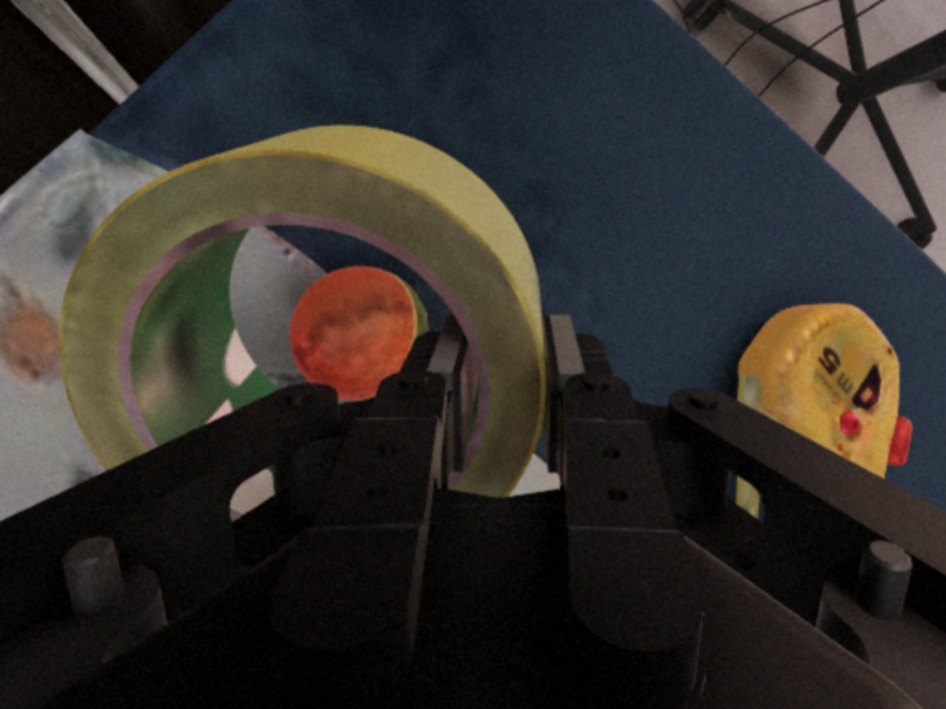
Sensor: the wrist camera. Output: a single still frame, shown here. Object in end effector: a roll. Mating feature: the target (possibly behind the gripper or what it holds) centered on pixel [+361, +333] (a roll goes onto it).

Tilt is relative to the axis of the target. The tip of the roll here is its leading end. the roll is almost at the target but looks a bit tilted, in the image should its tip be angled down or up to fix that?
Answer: its tip should be angled down.

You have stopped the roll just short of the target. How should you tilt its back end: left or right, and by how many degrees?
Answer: Right, 14°

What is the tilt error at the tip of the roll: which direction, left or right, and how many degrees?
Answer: Right, 14°

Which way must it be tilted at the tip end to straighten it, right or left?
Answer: left

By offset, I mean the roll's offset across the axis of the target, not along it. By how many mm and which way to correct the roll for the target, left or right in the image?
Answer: 1 mm right

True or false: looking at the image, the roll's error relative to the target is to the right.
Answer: False

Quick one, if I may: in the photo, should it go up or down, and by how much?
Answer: Down, 7 mm

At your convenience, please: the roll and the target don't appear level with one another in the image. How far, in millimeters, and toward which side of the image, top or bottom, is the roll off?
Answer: Toward the top, 7 mm

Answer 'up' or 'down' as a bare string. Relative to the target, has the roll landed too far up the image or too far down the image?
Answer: up
